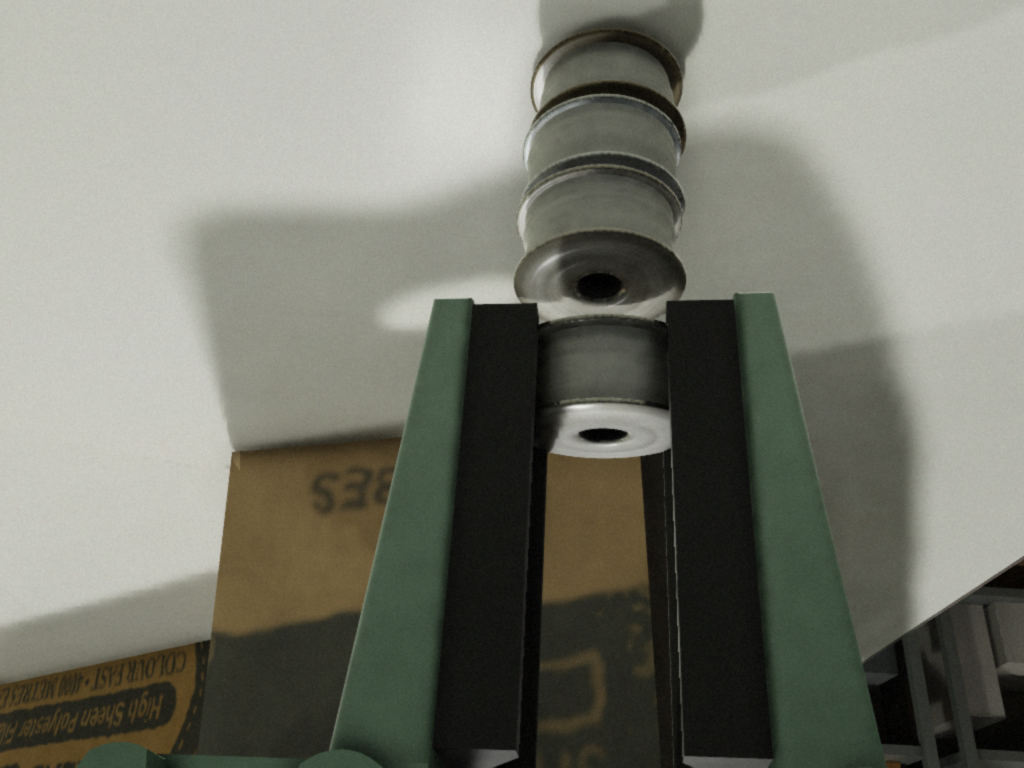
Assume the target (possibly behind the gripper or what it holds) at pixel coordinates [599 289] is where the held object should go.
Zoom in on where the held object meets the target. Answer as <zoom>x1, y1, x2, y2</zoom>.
<zoom>490, 210, 810, 530</zoom>
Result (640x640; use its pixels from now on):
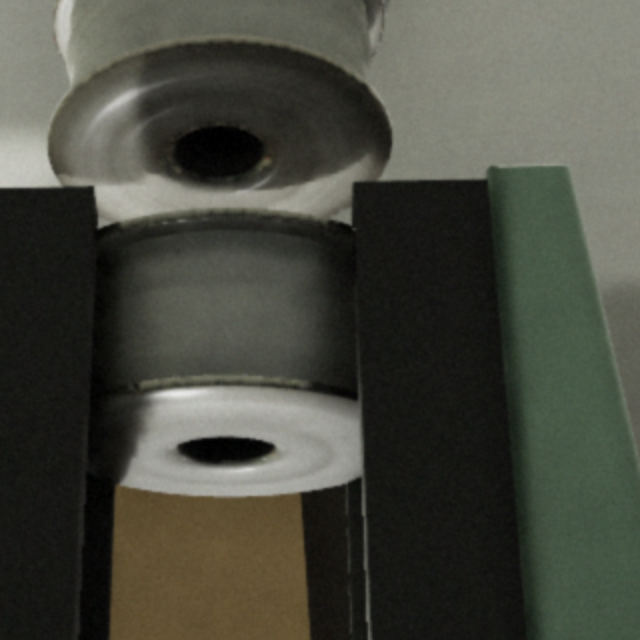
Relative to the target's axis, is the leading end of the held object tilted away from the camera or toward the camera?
toward
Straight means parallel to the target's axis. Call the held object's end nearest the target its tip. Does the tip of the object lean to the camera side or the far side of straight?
It leans to the camera side, by 10°.
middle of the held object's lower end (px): (226, 270)
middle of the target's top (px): (218, 159)
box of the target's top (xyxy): [47, 50, 392, 253]
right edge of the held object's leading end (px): (408, 269)
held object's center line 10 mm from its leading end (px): (226, 425)
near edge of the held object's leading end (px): (225, 195)
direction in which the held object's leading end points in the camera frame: [0.03, -0.94, 0.34]
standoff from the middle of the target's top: 8.7 mm
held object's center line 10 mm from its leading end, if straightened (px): (228, 414)
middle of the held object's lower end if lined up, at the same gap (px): (219, 275)
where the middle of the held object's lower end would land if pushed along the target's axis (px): (225, 154)
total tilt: 10°
